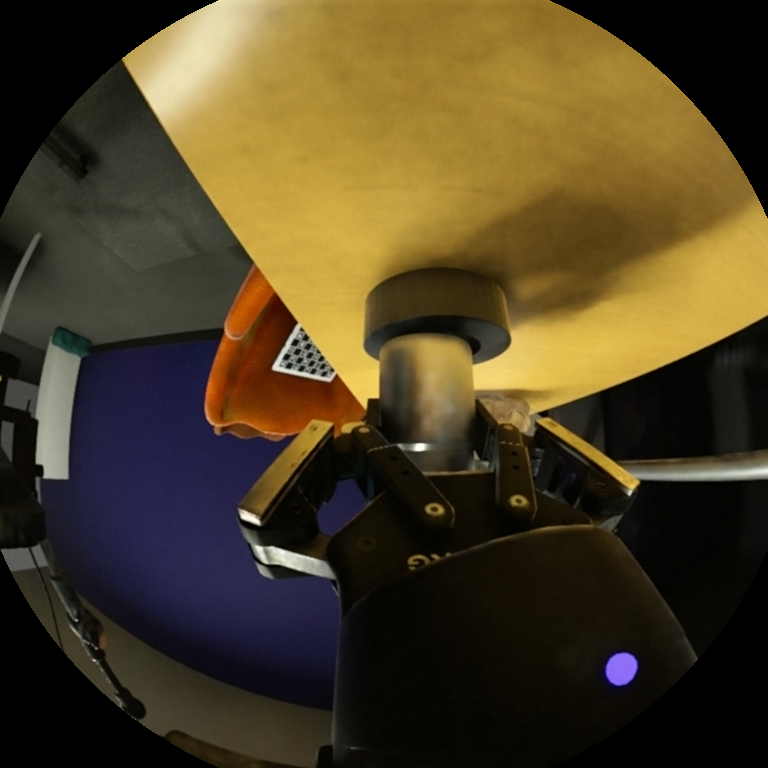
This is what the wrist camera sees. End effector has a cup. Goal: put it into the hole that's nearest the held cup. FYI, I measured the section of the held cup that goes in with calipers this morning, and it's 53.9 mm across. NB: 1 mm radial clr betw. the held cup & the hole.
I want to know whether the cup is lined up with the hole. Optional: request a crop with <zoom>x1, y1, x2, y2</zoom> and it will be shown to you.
<zoom>290, 270, 560, 540</zoom>
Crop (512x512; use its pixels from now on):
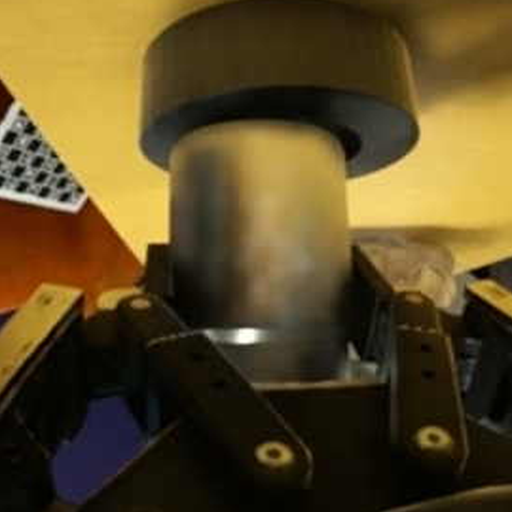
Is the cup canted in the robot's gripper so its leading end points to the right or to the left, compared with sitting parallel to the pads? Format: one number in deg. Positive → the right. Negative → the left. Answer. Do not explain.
0
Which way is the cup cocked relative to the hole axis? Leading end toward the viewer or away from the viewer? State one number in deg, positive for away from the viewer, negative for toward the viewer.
-5
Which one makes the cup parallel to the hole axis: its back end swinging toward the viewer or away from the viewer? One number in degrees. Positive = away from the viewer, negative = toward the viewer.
-5
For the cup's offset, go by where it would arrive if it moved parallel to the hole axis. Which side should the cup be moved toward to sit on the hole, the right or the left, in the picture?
right
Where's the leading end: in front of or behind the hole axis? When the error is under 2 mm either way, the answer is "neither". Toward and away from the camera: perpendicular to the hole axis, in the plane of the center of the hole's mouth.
In front
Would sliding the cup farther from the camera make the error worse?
No
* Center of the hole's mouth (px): (280, 150)
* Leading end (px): (256, 141)
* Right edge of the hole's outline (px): (362, 148)
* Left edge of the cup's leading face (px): (178, 145)
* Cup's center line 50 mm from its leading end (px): (260, 306)
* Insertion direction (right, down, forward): [0.01, -0.97, 0.23]
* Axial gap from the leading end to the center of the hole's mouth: 2.5 mm
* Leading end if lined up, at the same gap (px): (280, 157)
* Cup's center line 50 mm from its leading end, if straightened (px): (259, 305)
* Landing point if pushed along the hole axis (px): (256, 134)
